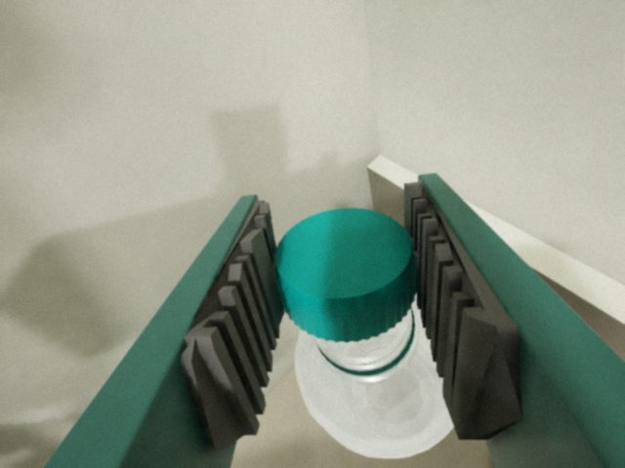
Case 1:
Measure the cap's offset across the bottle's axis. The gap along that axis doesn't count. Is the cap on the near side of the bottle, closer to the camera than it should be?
No

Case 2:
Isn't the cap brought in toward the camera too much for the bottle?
No

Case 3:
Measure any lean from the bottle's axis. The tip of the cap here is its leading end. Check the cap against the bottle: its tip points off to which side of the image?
Left

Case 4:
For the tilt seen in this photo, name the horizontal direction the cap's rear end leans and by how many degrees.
Right, 11°

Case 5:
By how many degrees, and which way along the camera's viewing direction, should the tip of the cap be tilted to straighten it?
18° away from the camera

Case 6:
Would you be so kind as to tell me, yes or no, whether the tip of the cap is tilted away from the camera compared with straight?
No

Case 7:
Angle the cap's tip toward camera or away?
away
